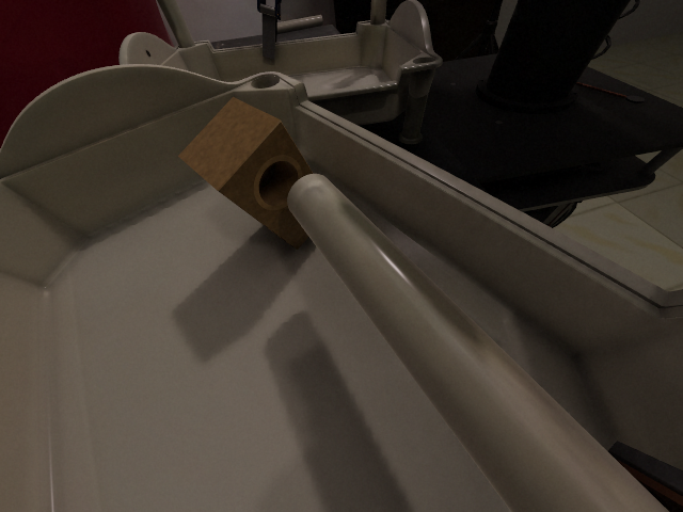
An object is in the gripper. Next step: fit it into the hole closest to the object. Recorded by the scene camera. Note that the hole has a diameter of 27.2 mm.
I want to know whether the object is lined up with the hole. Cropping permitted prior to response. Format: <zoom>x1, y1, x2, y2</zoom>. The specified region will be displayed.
<zoom>210, 110, 560, 460</zoom>
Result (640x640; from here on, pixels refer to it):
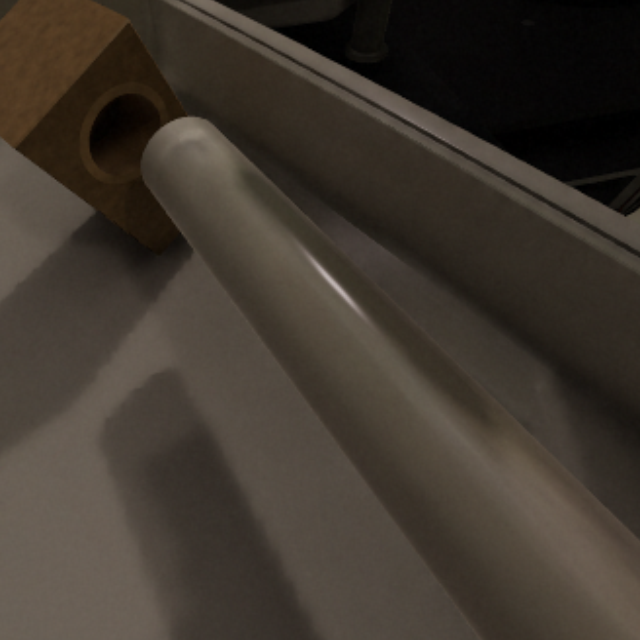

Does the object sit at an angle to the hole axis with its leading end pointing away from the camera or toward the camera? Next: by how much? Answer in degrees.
away, 9 deg

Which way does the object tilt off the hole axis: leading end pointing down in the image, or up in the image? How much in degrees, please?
up, 11 deg
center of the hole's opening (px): x=127, y=136
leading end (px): x=182, y=158
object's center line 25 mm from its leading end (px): x=225, y=208
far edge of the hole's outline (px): x=153, y=153
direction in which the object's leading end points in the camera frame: [-0.53, -0.66, 0.53]
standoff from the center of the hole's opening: 23.6 mm
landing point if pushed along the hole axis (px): x=133, y=126
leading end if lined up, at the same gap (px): x=175, y=169
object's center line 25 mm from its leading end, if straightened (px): x=243, y=199
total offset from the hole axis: 3.8 mm
